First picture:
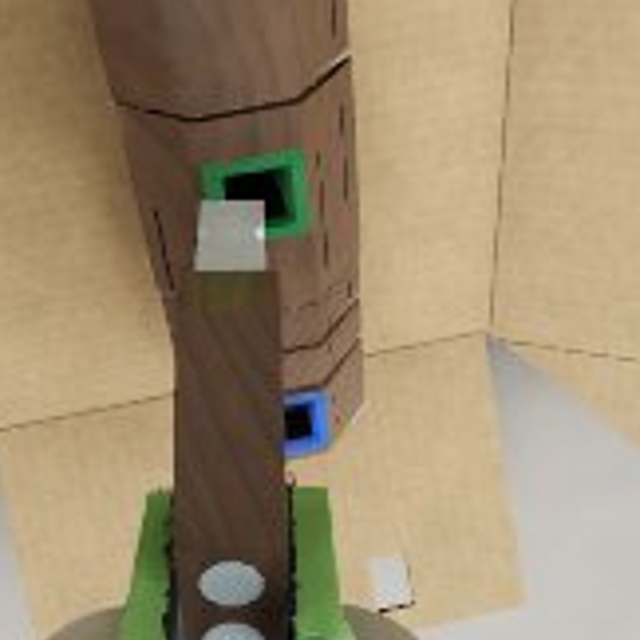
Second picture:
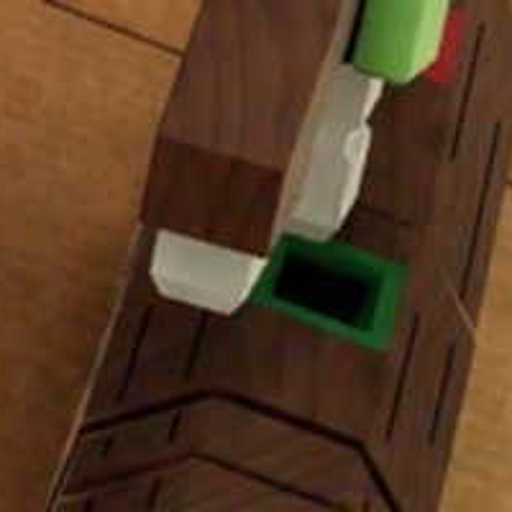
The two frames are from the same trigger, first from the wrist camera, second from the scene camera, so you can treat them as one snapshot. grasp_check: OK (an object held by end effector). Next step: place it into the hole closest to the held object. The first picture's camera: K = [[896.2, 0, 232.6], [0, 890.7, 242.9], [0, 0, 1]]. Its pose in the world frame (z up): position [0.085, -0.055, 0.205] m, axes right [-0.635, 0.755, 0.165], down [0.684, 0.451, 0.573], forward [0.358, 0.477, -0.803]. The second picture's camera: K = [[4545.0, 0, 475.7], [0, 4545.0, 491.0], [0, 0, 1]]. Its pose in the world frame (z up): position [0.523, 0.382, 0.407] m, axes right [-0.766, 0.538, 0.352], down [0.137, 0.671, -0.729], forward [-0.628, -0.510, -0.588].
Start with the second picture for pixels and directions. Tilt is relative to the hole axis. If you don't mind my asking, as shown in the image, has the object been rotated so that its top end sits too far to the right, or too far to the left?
Its top end sits 10° too far to the left.

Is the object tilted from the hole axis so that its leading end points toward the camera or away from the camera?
Toward

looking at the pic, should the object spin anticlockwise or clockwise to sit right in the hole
anticlockwise

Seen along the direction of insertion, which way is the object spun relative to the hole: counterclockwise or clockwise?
It's spun clockwise.

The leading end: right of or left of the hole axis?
Left

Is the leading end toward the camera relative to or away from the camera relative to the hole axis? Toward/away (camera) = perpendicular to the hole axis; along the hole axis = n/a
Away

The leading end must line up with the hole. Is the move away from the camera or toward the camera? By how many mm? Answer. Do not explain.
Toward, 1.0 mm

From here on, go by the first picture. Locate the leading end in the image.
(232, 219)

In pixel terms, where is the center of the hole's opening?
(257, 201)

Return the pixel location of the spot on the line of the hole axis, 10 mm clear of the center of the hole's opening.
(267, 228)

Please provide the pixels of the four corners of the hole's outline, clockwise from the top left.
(219, 179), (288, 165), (294, 221), (228, 234)

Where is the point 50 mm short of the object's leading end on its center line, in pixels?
(229, 375)

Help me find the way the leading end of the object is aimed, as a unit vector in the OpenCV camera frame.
[0.01, -0.49, 0.87]

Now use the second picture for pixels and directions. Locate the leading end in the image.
(300, 222)

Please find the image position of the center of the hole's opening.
(325, 283)

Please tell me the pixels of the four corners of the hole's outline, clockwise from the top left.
(285, 236), (380, 273), (365, 329), (269, 292)

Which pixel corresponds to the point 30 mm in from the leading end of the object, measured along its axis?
(344, 26)

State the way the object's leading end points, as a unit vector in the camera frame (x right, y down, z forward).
[-0.21, 0.84, 0.49]

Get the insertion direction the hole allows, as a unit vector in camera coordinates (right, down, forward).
[-0.35, 0.73, 0.59]

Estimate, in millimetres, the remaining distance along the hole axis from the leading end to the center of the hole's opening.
6.9 mm

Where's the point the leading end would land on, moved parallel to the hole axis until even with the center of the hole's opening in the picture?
(284, 260)

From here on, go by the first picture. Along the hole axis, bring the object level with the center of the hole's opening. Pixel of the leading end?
(226, 201)

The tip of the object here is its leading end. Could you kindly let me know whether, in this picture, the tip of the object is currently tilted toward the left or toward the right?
The tip is tilted toward the right.

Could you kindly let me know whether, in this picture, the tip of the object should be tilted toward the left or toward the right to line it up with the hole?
The tip should be tilted toward the left.
